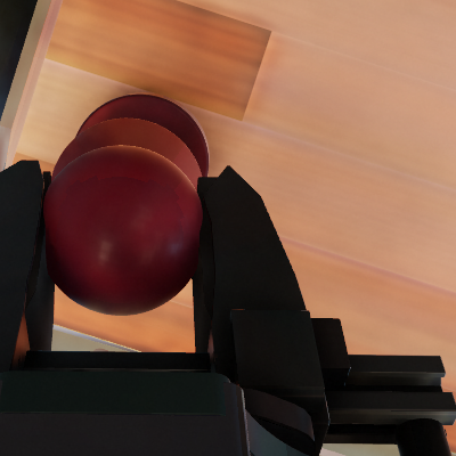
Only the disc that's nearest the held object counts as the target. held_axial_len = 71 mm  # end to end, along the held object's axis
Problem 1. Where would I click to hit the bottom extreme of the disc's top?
(139,233)
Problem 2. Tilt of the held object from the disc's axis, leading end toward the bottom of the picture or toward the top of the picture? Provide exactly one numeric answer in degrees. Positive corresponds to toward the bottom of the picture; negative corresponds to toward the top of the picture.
1
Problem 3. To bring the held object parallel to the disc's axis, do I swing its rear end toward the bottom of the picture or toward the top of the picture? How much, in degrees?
1° down
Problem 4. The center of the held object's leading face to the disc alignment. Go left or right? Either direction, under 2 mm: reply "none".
Right
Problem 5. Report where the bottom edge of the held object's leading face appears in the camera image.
(126,271)
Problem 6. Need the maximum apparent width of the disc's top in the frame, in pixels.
140
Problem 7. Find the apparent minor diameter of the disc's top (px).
137
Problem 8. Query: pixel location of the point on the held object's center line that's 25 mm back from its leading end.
(125,208)
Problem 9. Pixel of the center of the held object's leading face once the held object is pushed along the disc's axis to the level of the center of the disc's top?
(127,182)
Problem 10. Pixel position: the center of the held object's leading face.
(126,195)
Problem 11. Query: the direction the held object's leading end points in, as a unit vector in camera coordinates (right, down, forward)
[0.02, -0.05, 1.00]
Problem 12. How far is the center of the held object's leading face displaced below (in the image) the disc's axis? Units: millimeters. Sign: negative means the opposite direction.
5.3
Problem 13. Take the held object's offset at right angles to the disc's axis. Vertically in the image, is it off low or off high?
Low
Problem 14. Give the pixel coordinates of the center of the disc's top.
(139,163)
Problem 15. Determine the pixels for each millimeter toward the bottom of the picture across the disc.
3.5
